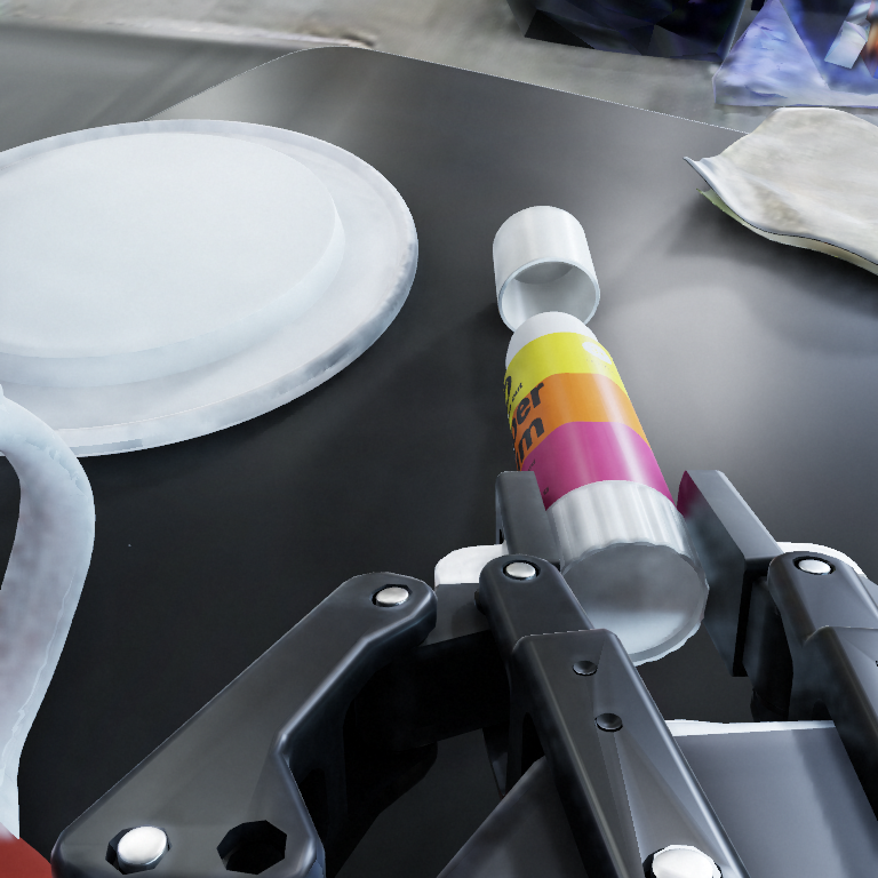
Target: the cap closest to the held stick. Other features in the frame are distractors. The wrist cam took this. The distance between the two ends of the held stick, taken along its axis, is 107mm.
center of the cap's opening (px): [548, 300]
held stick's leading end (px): [550, 350]
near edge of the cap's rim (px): [541, 261]
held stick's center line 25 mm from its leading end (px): [562, 391]
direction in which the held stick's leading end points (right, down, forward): [-0.01, -0.51, 0.86]
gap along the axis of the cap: 2.28 cm
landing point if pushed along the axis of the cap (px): [542, 302]
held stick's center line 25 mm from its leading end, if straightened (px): [560, 411]
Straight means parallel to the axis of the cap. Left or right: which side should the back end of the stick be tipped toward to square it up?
Left
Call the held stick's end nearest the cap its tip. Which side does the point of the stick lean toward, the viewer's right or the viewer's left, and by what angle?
The viewer's left, 3.0°
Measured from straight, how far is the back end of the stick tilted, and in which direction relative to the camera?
14.2°, toward the camera
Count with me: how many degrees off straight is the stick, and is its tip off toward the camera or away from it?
14.2 degrees, away from the camera.
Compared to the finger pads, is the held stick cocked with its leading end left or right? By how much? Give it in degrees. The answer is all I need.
0.2 degrees right
